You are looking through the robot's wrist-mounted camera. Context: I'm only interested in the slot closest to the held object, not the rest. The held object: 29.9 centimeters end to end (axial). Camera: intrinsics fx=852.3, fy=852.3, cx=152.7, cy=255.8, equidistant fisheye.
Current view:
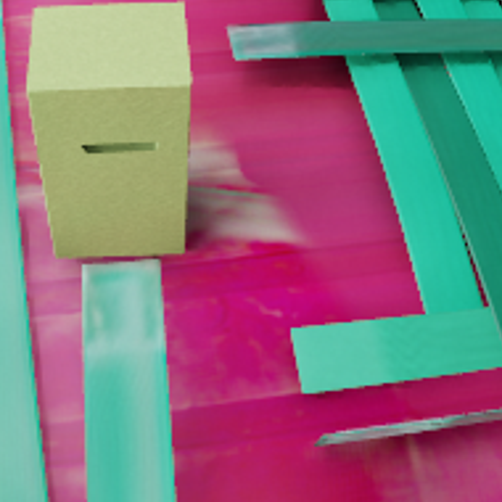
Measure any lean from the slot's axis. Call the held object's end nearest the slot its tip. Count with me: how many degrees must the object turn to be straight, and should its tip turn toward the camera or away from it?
4.0 degrees, away from the camera.

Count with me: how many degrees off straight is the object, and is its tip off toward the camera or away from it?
4.0 degrees, toward the camera.
